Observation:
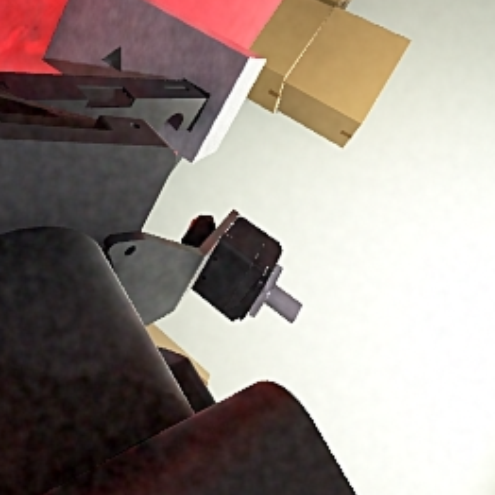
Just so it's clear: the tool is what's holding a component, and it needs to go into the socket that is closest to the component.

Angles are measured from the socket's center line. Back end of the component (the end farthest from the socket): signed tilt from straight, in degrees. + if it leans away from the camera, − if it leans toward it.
10°
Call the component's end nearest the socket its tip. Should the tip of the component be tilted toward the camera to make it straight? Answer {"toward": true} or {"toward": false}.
{"toward": false}
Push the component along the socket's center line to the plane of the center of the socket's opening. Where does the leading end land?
(189, 104)
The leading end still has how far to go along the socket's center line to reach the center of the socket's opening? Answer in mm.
Unclear at this size: about 0 to 17 mm. A closer look would help.
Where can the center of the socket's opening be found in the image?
(186, 104)
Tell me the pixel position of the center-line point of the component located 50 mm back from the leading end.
(143, 106)
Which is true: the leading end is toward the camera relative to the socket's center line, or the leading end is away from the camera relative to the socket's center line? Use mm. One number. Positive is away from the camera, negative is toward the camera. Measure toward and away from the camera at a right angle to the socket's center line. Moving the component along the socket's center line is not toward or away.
-1.9
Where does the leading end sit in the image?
(186, 105)
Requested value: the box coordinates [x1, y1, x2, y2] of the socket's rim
[163, 77, 211, 132]
